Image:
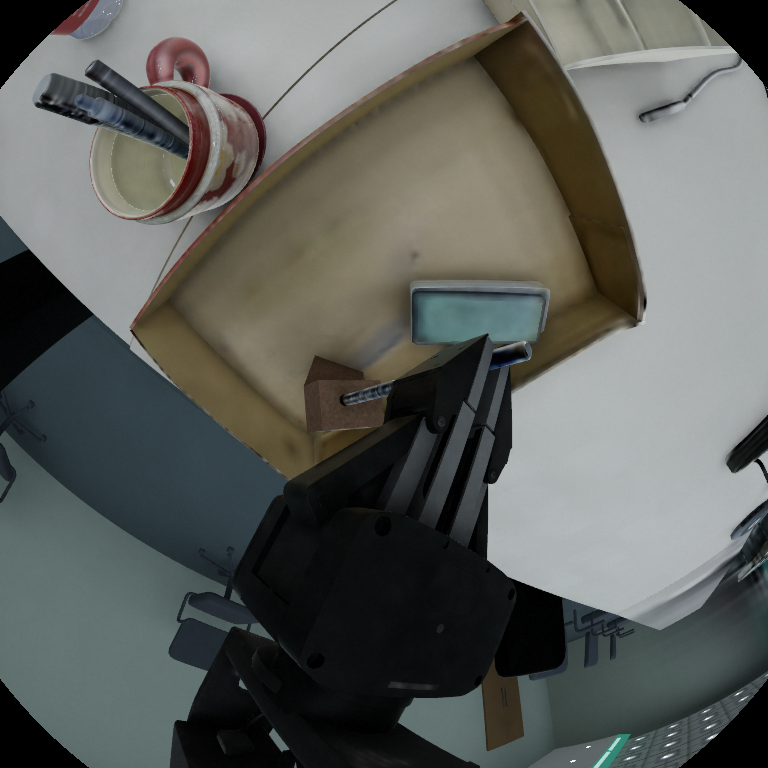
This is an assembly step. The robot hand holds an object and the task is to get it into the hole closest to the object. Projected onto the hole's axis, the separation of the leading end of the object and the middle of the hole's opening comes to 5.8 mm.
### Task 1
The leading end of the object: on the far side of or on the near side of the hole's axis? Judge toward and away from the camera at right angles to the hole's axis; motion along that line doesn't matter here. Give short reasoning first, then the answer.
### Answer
Leading end at [347, 400], hole at [344, 400]
Gap along the axis ≈ 5.8 mm
Pushed straight in, it lands at [343, 401]
Its miss has a component of 2.1 px to the near side
Scale that way ≈ 1.22 px/mm
Offset = 2.1 / 1.22 = 1.7 mm
Final answer: near side
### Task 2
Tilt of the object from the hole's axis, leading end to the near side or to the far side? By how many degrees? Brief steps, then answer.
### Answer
Leading end at [347, 400]
50 mm back along its center line: [393, 387]
If it were straight, that would be at [389, 388]
The difference has a component of 4.5 px to the far side
At about 1.37 px/mm, that's 4.5 / 1.37 = 3.3 mm
Its rear end leans asin(3.3 / 50) = 4° that way, so its leading end points to the near side
Final answer: near side, 4°
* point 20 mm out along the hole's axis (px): [359, 395]
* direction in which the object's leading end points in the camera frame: [-0.62, 0.19, 0.76]
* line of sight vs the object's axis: 34°
